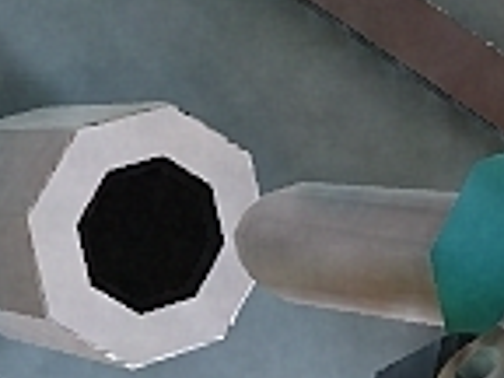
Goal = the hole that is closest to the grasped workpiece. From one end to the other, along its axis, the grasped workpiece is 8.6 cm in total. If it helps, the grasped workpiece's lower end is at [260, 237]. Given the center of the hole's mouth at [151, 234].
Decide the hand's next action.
Tilt the grasped workpiece's back end 4 degrees towards the camera, pivoting on its leading end. Move the grasped workpiece 3.8 mm towards the camera. Then slide it straight in.
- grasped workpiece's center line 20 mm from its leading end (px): [383, 251]
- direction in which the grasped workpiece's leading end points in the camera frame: [-0.55, 0.07, 0.83]
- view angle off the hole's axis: 21 degrees
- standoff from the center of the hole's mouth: 15.3 mm
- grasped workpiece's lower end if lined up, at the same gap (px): [218, 241]
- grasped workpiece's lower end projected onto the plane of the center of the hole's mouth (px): [192, 231]
